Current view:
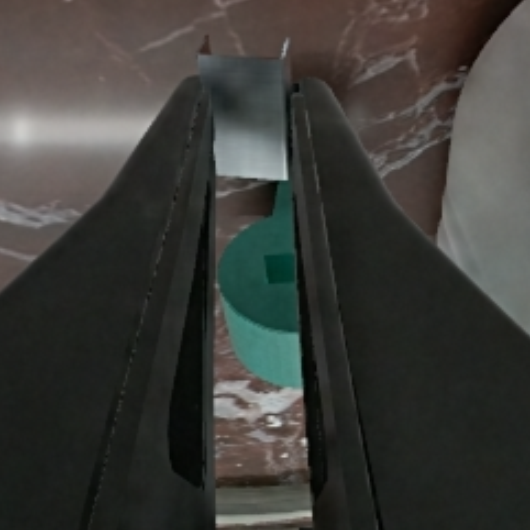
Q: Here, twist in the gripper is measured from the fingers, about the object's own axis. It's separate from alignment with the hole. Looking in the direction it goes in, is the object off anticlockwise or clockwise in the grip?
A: clockwise
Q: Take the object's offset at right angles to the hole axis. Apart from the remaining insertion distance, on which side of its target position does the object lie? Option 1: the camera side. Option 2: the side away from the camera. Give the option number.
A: 1
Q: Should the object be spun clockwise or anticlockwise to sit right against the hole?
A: anticlockwise
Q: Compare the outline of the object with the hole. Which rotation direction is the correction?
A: Counterclockwise
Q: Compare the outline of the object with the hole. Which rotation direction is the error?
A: Clockwise
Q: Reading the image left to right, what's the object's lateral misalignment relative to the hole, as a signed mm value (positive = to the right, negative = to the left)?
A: -7.0 mm
